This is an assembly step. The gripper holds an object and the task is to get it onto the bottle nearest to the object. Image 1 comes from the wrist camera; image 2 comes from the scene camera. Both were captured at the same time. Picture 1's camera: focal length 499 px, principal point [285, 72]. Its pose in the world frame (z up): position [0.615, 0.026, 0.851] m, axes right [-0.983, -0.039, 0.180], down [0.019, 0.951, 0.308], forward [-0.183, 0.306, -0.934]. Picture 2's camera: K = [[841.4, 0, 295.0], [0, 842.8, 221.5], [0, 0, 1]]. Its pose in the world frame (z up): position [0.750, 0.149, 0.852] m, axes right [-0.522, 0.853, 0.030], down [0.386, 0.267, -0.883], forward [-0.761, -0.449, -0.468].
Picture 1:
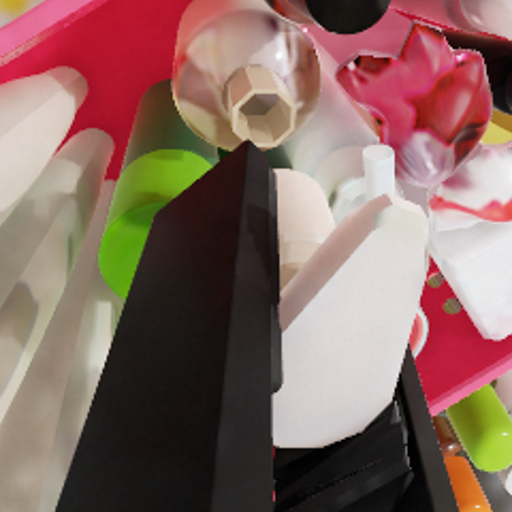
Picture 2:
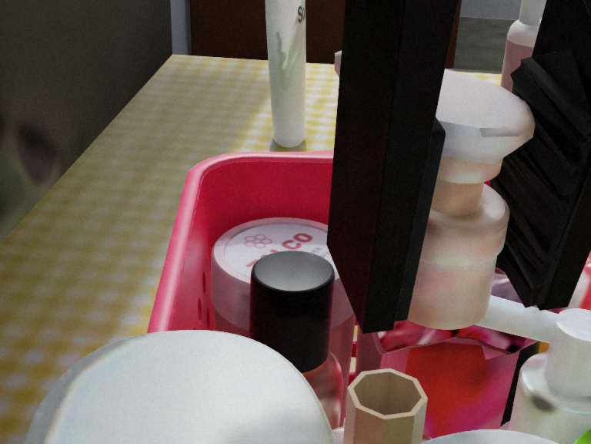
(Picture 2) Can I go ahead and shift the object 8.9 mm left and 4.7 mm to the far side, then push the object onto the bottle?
Not yet. Swing the object's back end 3 degrees left and 5 degrees to the far side, pivoting on its leading end. Then make that move, and push it straight on.
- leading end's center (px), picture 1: [278, 210]
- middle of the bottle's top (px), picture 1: [264, 118]
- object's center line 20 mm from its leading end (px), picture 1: [288, 273]
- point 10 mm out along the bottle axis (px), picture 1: [269, 132]
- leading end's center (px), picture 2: [436, 295]
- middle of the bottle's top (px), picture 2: [387, 392]
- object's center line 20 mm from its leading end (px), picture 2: [450, 221]
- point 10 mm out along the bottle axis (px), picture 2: [390, 360]
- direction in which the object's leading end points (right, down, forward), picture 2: [-0.06, 0.84, 0.54]
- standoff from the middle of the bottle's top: 33.1 mm
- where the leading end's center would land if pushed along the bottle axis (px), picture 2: [421, 409]
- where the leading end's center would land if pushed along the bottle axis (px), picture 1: [260, 148]
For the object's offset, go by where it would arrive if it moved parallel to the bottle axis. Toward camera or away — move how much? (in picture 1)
9.2 mm toward the camera.
